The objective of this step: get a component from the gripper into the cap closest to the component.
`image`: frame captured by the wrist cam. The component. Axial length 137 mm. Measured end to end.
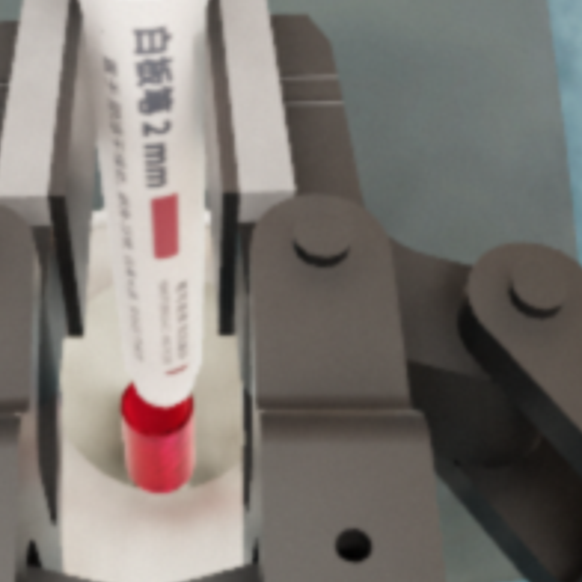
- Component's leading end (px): (165, 401)
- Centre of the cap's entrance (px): (156, 403)
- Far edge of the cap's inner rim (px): (155, 375)
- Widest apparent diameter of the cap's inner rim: 64 px
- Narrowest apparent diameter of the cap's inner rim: 56 px
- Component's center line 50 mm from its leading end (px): (160, 296)
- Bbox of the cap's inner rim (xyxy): [124, 375, 188, 432]
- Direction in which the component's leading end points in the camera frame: [0.02, 0.43, 0.90]
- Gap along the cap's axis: 4.1 mm
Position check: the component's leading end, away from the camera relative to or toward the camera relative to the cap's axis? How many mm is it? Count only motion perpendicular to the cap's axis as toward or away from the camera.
Toward, 1.6 mm
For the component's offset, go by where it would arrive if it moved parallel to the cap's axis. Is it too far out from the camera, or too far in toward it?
Too far in toward the camera, 1.6 mm.
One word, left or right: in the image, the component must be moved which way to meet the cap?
left
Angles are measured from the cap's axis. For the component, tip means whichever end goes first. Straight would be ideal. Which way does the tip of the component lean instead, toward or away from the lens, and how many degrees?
Away from the lens, 7°
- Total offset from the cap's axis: 2.5 mm
